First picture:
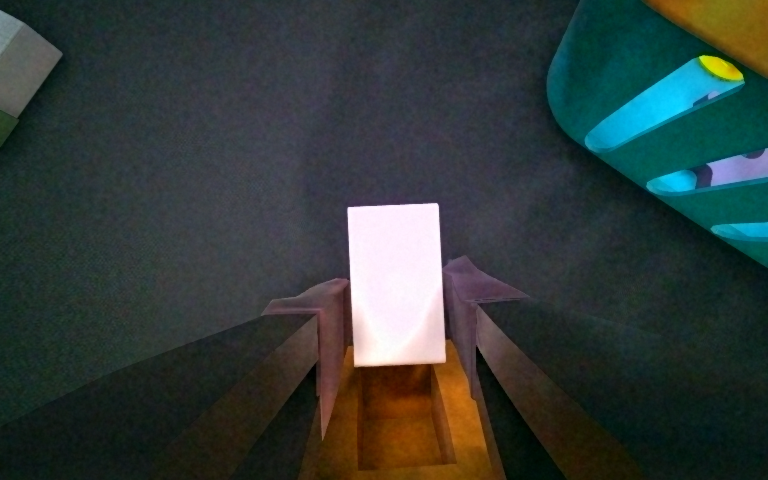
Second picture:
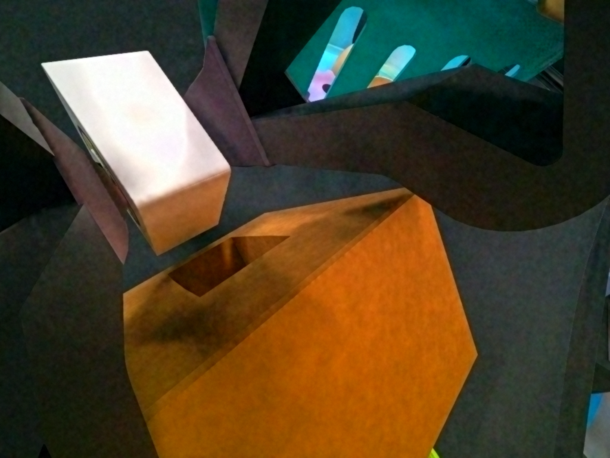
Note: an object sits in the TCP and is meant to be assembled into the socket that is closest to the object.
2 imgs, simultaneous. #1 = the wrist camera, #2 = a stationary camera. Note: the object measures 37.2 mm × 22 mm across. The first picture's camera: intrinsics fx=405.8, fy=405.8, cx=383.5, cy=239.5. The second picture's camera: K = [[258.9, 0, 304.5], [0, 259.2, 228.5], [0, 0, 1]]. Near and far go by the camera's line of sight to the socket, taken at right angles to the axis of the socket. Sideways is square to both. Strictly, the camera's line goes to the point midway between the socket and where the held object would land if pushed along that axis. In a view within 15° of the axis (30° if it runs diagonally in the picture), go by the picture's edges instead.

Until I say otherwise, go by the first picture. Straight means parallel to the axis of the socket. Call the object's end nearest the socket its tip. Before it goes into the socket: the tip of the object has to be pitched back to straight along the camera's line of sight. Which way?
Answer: Away from the lens
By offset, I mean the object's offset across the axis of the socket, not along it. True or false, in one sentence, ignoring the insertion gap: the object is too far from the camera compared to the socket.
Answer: True, it is too far from the camera.
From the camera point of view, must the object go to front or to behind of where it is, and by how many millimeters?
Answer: To front, 8.8 mm
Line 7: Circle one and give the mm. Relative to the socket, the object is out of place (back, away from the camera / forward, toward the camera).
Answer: Back, away from the camera, 8.8 mm
